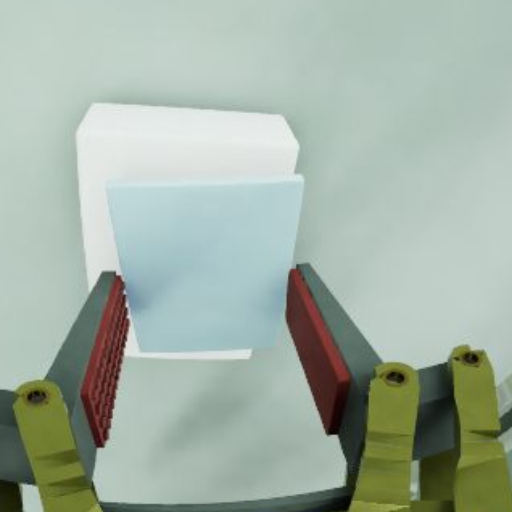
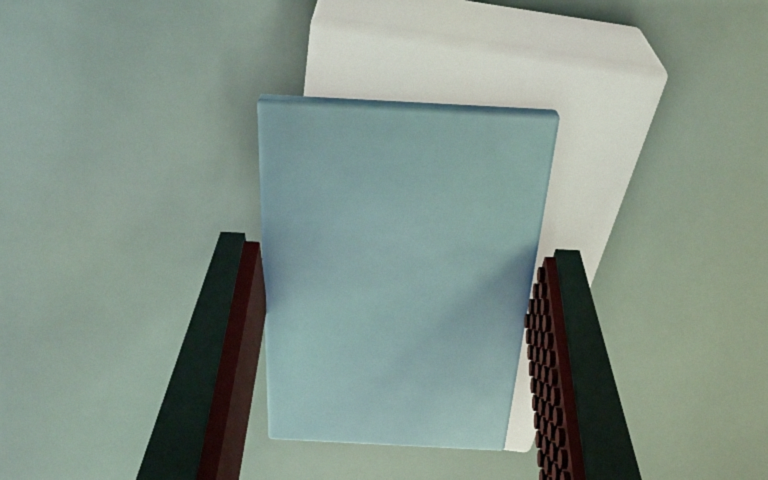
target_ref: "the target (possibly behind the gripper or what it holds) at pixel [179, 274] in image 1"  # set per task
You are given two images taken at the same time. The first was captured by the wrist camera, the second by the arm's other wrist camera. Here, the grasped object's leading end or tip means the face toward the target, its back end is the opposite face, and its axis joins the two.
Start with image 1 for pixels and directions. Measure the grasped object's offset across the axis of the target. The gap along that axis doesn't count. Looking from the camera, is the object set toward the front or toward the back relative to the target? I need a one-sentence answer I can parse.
It is set toward the front.
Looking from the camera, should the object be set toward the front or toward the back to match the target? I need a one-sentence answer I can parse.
It should be set toward the back.
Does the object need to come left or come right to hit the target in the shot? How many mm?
Left, 9.3 mm
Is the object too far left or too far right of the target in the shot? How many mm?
Right, 9.3 mm
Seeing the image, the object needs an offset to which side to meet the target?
The left
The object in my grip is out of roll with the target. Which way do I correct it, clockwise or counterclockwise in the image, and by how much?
Clockwise, by 6°.
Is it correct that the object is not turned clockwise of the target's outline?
Yes
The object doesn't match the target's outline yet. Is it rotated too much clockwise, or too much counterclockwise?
It's rotated too much counterclockwise.
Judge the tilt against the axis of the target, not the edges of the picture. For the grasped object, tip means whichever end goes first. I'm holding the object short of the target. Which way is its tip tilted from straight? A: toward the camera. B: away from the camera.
A
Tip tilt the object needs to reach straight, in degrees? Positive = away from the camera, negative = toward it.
+4°
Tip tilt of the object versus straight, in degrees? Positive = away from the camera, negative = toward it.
-4°
